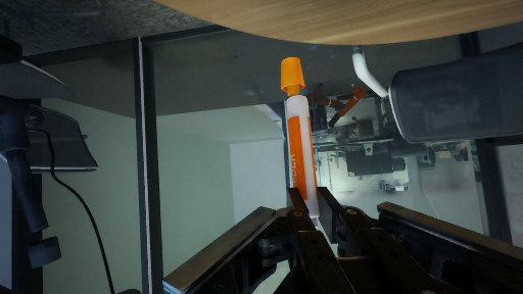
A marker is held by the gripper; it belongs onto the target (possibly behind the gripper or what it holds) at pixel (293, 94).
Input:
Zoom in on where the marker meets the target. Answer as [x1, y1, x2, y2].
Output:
[240, 60, 350, 170]
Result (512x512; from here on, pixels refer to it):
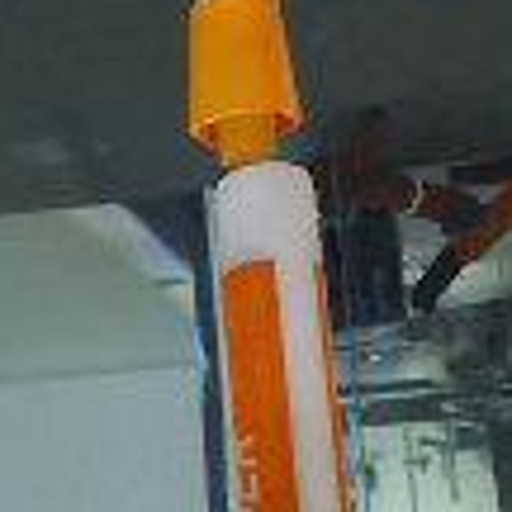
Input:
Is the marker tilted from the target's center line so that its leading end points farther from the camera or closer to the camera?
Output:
farther
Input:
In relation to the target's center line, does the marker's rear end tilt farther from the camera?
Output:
no
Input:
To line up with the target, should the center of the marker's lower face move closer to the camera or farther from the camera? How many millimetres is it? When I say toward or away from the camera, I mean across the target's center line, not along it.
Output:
Hard to tell from this view: probably between 4 mm closer and 9 mm farther. I'd look again from closer, or from another side.
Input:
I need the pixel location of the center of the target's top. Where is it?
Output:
(248,160)
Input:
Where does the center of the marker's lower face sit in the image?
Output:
(263,185)
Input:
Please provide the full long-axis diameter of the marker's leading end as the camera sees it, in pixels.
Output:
98 px
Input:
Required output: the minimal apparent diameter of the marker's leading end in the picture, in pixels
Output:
44 px
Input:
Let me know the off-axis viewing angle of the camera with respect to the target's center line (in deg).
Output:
74°
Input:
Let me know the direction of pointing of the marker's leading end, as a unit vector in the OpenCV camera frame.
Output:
[-0.05, -0.96, 0.28]
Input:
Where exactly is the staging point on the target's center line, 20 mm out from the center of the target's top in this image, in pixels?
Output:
(258,270)
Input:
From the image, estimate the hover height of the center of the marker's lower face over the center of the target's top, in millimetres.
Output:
5 mm
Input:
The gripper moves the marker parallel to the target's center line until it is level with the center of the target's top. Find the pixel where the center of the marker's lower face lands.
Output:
(260,158)
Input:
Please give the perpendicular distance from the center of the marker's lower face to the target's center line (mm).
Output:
2 mm
